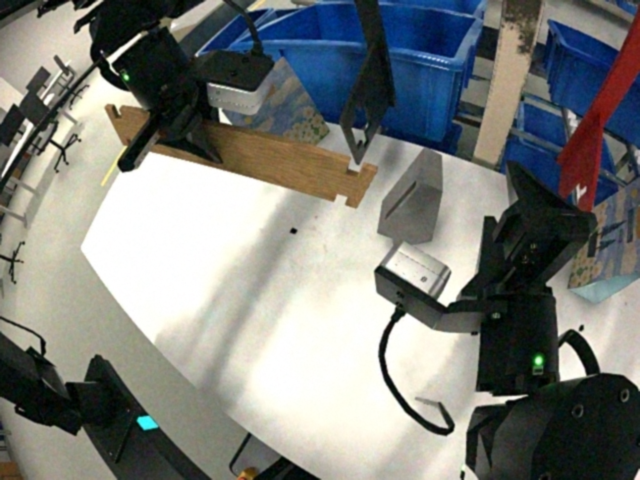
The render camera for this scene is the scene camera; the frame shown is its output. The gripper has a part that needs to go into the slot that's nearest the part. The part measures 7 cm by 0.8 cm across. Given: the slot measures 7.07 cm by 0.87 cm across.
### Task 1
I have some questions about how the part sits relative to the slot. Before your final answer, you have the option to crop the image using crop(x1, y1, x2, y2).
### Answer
crop(140, 60, 460, 380)
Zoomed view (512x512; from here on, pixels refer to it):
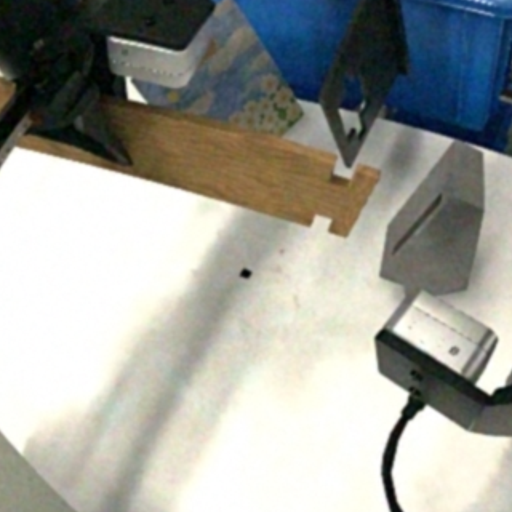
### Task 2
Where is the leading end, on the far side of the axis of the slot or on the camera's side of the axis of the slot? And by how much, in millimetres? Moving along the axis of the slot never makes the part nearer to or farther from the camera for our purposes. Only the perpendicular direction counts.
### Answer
Unclear from this view: somewhere between 4.0 mm to the camera's side and 11.0 mm to the far side. A closer look or another angle would help.
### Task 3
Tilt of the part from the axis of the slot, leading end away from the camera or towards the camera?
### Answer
Towards
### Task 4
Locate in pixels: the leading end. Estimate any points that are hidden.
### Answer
(362, 207)
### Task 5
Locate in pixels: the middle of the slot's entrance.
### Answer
(415, 226)
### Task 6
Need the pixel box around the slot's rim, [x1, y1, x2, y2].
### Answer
[392, 193, 441, 255]
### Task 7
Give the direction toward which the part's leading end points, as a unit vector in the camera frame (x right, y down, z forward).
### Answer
[0.96, 0.29, 0.04]
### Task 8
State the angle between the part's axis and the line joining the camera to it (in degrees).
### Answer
82°
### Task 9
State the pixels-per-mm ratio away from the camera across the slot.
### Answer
0.5
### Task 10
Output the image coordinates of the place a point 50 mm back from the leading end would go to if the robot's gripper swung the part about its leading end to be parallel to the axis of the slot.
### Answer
(287, 179)
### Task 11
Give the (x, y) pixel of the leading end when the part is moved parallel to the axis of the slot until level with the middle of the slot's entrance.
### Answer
(415, 227)
